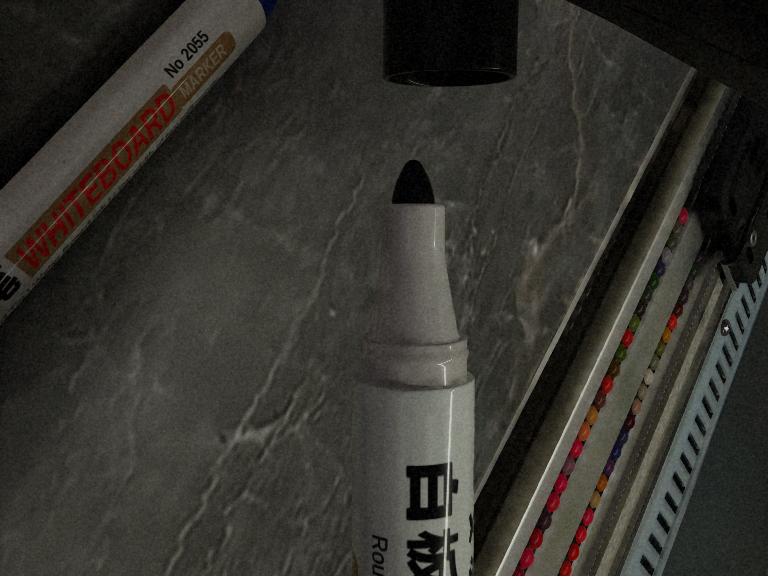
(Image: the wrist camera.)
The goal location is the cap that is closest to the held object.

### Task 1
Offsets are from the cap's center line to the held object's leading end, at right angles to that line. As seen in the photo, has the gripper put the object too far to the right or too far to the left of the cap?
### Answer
It has put it too far to the left.

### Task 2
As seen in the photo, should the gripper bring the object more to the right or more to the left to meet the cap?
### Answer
It should bring it more to the right.

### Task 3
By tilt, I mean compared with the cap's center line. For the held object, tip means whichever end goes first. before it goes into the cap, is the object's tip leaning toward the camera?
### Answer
no

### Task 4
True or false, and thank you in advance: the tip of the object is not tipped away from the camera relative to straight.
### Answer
False

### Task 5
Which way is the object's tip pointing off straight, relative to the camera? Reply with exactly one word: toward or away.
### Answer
away
